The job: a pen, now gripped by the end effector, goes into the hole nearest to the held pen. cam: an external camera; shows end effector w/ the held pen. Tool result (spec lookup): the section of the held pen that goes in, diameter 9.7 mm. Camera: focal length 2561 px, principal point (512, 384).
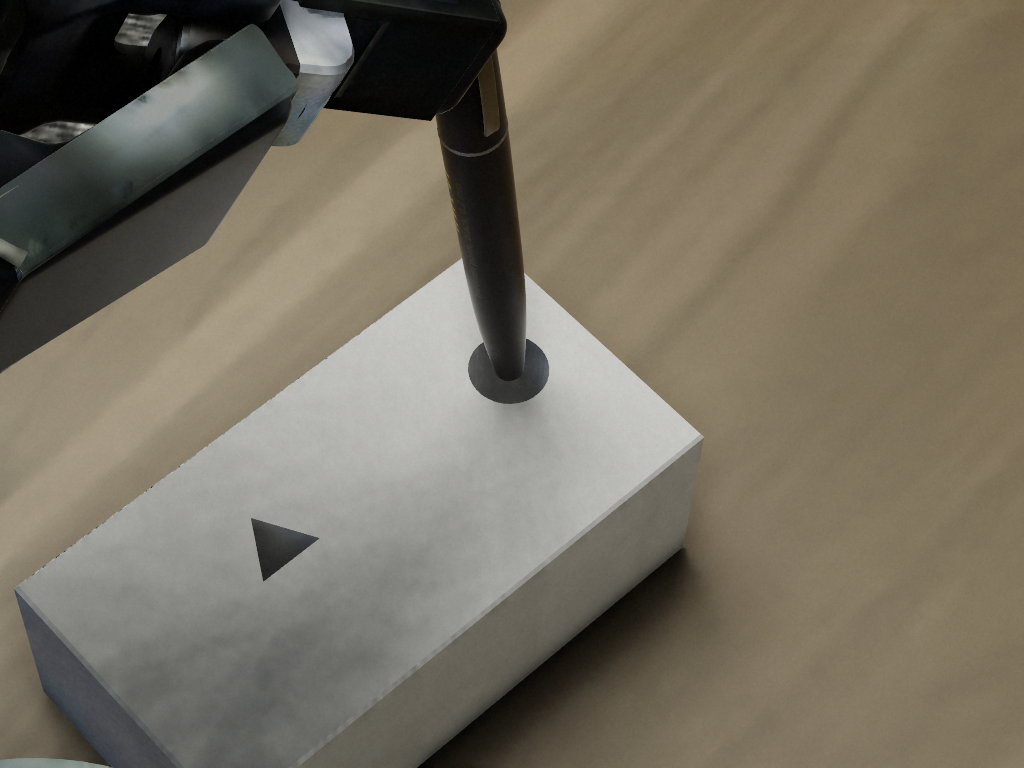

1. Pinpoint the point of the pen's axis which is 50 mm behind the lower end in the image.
(485, 212)
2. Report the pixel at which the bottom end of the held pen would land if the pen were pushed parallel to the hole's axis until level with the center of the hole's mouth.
(509, 369)
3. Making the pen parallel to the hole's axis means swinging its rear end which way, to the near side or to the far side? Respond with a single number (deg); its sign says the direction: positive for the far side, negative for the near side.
2
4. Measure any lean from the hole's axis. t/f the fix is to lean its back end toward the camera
false
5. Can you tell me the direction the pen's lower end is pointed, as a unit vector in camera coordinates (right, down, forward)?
[0.07, 0.49, 0.87]
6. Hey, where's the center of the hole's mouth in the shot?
(508, 369)
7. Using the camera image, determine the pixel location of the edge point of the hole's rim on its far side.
(510, 334)
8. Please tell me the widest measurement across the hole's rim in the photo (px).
82 px
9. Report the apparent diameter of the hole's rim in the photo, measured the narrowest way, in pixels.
69 px
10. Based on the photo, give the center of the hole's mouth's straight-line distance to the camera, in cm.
45.4 cm
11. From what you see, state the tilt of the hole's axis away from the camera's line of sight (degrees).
32 degrees
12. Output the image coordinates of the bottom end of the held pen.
(509, 368)
